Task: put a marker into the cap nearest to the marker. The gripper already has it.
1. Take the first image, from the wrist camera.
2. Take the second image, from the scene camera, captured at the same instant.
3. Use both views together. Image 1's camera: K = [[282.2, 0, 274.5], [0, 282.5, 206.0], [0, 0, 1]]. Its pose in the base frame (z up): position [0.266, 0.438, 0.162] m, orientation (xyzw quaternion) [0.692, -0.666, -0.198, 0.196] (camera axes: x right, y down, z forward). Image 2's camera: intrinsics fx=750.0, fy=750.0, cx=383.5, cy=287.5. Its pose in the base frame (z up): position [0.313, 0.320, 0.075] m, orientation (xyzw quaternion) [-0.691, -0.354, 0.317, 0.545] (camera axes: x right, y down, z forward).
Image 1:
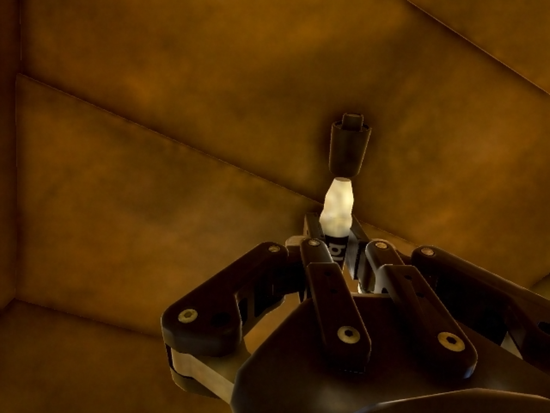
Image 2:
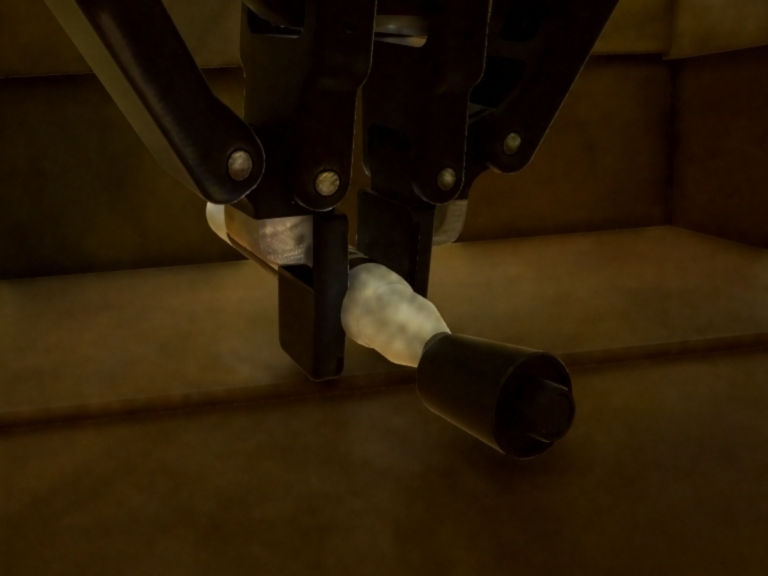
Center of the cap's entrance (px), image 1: [343, 170]
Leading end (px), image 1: [342, 179]
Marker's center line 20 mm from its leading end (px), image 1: [336, 215]
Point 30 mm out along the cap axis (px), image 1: [335, 218]
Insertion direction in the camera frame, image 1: [0.03, -0.84, -0.54]
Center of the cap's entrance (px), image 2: [448, 373]
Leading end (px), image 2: [438, 351]
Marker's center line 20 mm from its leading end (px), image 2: [385, 313]
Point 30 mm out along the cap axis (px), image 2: [364, 340]
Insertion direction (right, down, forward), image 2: [0.55, 0.15, -0.82]
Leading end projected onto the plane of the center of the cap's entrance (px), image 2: [450, 355]
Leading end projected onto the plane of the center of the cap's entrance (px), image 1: [343, 173]
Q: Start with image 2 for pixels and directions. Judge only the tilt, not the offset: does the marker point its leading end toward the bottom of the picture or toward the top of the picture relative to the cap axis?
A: Down
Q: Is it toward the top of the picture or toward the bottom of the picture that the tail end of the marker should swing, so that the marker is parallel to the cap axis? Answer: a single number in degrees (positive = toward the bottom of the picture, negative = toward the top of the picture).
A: 10.5
